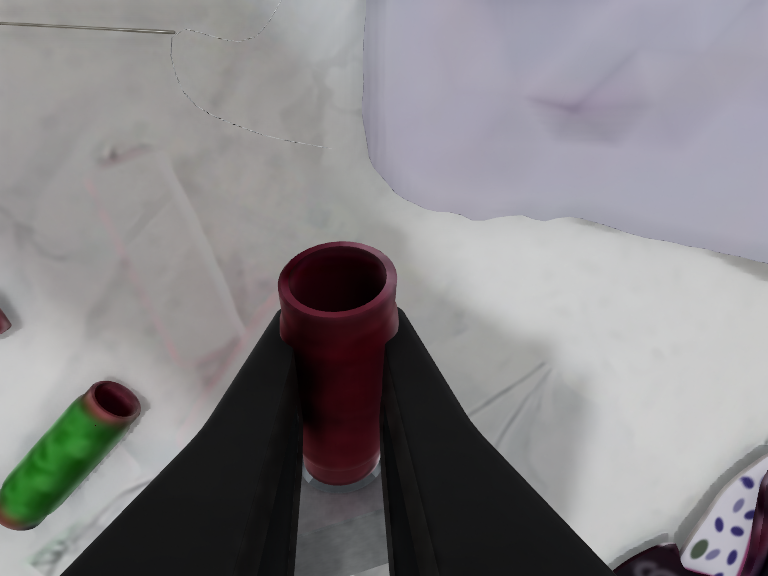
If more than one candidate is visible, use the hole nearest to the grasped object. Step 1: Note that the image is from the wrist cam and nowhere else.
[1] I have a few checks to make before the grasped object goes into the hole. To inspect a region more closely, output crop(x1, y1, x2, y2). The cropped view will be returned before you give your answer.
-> crop(100, 216, 460, 576)
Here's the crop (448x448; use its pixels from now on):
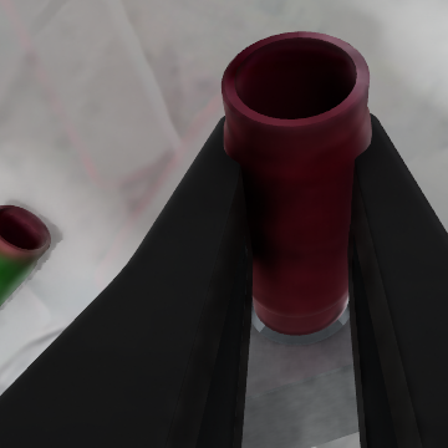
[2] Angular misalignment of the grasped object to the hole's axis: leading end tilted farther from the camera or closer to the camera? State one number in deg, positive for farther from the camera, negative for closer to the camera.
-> 4
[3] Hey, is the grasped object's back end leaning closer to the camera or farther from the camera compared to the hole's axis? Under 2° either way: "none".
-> Closer
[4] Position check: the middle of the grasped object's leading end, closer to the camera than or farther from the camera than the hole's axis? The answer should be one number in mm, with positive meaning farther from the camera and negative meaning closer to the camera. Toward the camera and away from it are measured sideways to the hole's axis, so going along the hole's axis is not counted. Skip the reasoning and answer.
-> -2.1
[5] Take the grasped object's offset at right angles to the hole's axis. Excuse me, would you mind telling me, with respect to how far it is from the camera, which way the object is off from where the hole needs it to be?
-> Too near the camera
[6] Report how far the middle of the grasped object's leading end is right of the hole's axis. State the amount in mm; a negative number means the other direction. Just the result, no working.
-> 0.0
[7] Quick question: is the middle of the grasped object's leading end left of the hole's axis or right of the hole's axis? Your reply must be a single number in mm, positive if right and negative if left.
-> 0.0
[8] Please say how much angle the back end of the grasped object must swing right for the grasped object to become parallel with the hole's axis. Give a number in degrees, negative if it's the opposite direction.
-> 1
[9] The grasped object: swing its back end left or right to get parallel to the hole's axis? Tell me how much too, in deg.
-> Right, 1°
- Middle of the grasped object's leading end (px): (301, 296)
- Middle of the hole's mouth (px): (301, 302)
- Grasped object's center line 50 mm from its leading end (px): (296, 117)
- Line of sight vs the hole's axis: 26°
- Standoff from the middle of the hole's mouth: 6.2 mm
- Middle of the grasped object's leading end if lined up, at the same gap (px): (301, 284)
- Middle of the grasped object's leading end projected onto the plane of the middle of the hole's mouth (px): (301, 314)
